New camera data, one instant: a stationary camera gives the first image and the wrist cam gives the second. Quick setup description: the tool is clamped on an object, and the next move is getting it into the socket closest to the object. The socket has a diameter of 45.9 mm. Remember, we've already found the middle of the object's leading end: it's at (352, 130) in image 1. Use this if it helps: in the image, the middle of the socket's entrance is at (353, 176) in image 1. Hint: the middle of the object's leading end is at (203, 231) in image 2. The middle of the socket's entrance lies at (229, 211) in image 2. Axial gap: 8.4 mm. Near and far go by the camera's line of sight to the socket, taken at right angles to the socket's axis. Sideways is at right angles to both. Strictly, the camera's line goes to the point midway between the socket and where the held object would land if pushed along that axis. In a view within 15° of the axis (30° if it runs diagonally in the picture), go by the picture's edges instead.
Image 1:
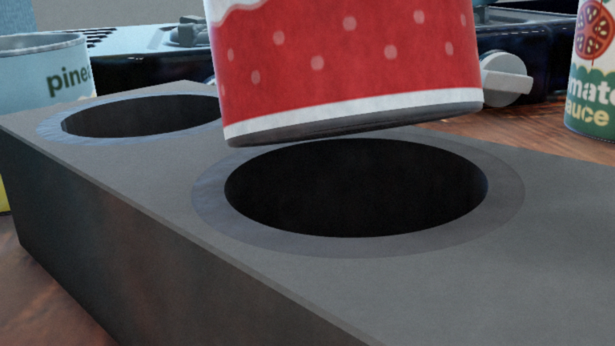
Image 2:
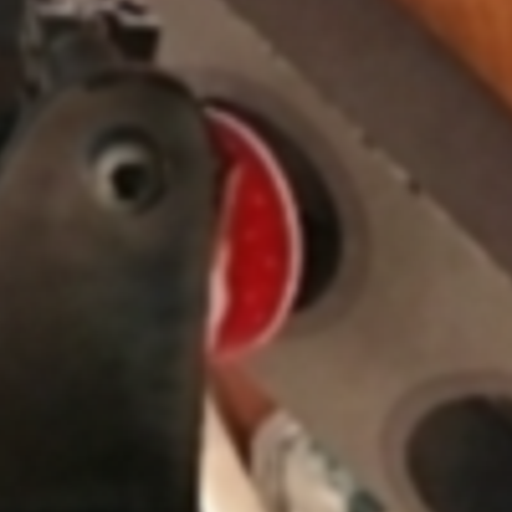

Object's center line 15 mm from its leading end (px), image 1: (340, 44)
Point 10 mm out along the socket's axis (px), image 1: (352, 122)
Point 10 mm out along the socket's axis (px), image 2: (198, 238)
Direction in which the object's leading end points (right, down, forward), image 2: [0.65, -0.07, 0.75]
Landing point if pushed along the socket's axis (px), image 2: (229, 209)
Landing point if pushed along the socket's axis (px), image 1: (353, 175)

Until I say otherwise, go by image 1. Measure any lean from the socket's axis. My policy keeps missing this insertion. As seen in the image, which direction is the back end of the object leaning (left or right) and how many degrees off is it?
Left, 7 degrees

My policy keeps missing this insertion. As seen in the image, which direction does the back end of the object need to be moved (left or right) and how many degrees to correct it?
Right, 7 degrees

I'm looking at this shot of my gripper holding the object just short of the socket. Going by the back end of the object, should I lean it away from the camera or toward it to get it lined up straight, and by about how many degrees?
Toward the camera, 19°

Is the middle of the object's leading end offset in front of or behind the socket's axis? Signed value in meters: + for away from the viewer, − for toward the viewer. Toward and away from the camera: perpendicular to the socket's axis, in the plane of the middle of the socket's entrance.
0.0005
